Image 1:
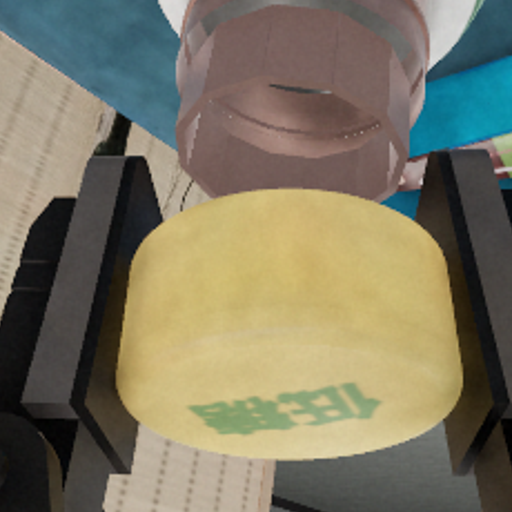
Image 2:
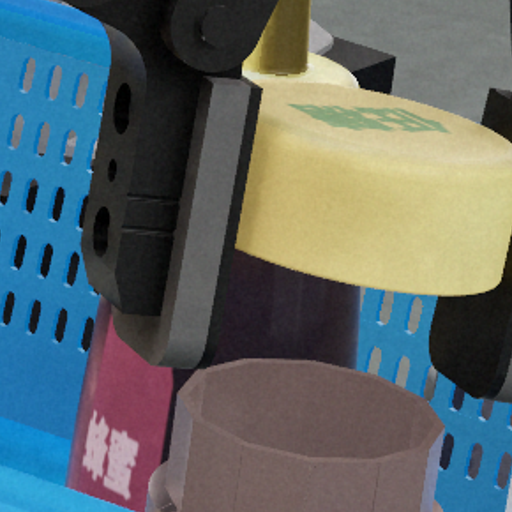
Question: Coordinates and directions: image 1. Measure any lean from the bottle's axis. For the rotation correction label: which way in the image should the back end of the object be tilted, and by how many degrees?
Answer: Left, 6.1°
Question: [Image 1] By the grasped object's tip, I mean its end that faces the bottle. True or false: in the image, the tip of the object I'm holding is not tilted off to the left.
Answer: False
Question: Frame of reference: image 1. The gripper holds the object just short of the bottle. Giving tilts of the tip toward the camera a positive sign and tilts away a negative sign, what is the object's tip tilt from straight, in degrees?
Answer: -5.0°
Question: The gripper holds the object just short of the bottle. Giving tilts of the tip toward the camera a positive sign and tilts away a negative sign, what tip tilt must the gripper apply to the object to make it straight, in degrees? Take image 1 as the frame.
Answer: +5.0°
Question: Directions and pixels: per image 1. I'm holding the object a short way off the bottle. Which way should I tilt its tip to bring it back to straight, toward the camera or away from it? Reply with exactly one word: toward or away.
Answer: toward
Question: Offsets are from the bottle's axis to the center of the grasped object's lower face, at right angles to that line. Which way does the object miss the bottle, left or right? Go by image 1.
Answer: right
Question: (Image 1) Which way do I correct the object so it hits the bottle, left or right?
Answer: left
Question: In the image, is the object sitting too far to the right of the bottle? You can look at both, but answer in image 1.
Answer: Yes
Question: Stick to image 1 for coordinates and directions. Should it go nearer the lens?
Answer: No
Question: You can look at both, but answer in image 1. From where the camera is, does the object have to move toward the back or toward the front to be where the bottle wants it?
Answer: back
